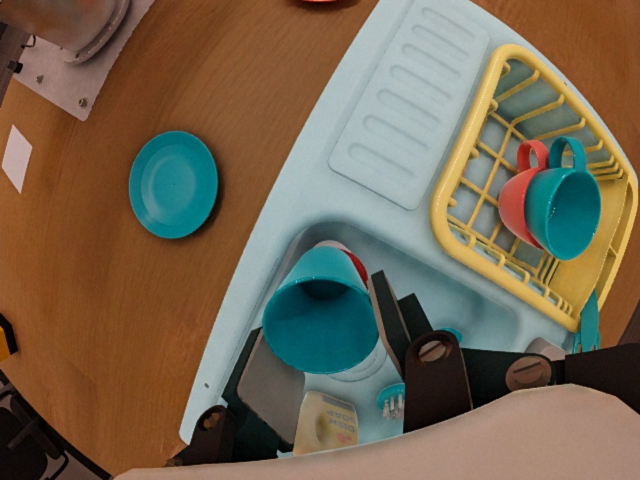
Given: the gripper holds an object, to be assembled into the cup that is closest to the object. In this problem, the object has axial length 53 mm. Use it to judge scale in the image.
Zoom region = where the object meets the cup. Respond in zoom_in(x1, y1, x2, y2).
zoom_in(240, 190, 410, 360)
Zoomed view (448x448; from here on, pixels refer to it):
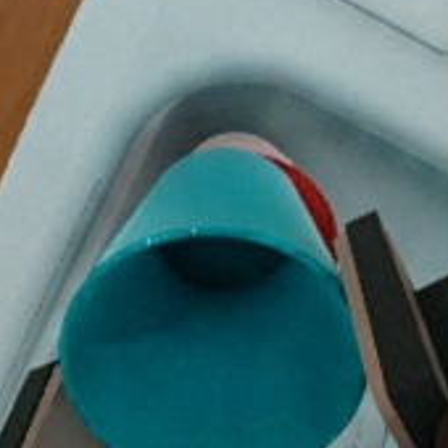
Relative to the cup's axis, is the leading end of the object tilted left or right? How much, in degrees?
1.6° right
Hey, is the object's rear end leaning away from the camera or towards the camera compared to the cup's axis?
Away
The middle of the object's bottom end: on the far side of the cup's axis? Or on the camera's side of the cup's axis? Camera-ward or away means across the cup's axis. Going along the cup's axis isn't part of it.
Camera's side
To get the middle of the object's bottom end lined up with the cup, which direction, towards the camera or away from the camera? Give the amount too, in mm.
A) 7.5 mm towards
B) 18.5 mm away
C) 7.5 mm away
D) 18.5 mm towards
C
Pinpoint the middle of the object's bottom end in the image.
[224, 221]
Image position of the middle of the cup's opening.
[238, 251]
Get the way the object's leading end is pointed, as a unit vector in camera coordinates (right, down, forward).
[0.05, -0.26, 0.96]
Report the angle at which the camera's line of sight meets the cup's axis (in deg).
19.3
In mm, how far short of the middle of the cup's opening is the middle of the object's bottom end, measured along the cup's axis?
3.5 mm
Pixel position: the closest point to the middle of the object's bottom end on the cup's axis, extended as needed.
[239, 257]
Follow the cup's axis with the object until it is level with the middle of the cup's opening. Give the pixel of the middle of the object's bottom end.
[224, 216]
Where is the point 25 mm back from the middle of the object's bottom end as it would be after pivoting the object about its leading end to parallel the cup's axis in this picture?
[224, 265]
